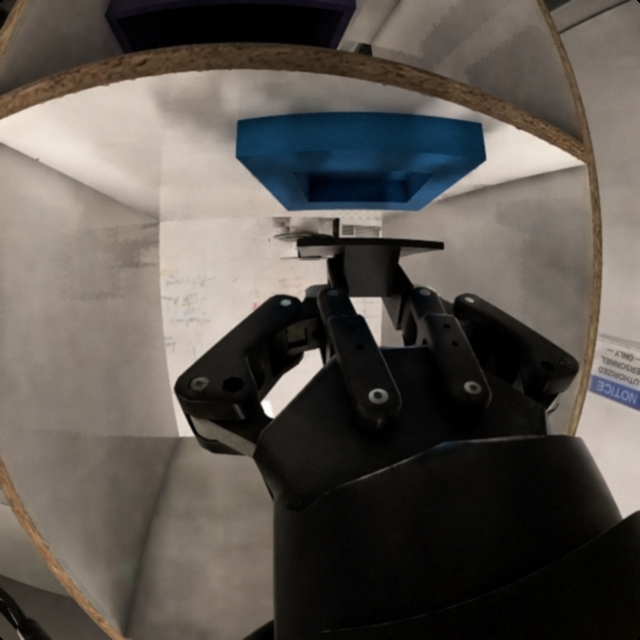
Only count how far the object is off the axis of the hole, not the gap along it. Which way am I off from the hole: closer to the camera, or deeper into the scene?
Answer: Closer to the camera.
